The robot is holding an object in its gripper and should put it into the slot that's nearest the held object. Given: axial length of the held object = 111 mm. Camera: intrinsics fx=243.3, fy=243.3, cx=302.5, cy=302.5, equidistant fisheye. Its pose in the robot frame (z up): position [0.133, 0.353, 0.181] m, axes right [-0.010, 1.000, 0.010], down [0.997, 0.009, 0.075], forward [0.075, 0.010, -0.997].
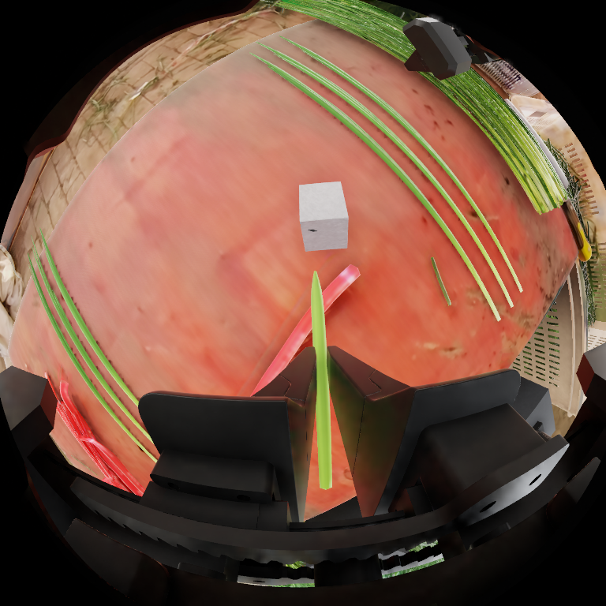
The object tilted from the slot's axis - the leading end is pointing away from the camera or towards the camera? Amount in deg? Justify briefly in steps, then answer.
Leading end at [315, 270]
50 mm back along its center line: [320, 359]
If it were straight, that would be at [319, 359]
The difference has a component of 0.2 px towards the camera
At about 0.5 px/mm, that's 0.2 / 0.5 = 0.4 mm
Its tail end leans asin(0.4 / 50) = 0° that way
So: 0°

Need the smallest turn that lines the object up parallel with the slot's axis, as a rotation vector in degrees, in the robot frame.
[0, 0, 0]

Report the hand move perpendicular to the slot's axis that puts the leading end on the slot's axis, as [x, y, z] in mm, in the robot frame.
[-1.1, -0.1, 1.8]

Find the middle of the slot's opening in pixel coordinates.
[313, 230]

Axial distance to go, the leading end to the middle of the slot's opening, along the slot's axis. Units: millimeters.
29.2 mm

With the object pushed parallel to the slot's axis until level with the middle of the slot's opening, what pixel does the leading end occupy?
[312, 232]
